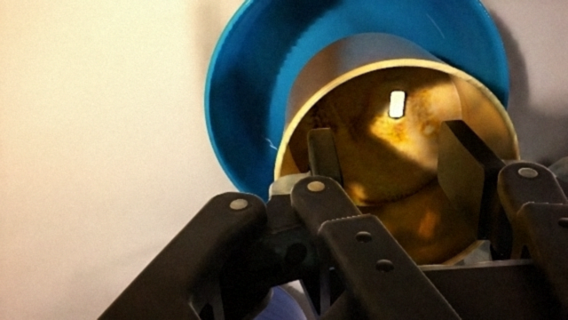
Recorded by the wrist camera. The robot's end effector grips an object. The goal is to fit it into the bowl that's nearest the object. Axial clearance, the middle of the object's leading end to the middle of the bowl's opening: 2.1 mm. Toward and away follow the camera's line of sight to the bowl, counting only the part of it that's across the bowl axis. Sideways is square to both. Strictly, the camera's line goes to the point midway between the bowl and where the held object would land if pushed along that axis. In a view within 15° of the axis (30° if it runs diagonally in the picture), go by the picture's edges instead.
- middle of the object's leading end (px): (368, 117)
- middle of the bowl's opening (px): (355, 111)
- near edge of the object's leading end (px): (339, 38)
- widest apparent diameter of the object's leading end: 170 px
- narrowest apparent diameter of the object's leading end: 157 px
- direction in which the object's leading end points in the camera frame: [0.00, -0.42, 0.91]
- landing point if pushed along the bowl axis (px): (367, 115)

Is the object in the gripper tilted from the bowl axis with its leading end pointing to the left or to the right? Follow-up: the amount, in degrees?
left, 1°

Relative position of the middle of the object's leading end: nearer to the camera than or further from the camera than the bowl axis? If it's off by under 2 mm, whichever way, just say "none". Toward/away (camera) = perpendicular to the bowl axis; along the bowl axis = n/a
further

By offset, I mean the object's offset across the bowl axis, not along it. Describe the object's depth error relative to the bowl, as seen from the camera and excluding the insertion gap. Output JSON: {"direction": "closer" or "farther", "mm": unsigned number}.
{"direction": "farther", "mm": 3.2}

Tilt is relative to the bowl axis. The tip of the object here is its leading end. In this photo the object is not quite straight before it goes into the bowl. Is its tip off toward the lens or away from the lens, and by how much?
Away from the lens, 2°

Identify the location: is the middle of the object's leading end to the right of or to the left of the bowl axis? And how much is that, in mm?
right, 3.8 mm

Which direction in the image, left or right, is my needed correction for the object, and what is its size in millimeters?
Left, 3.8 mm
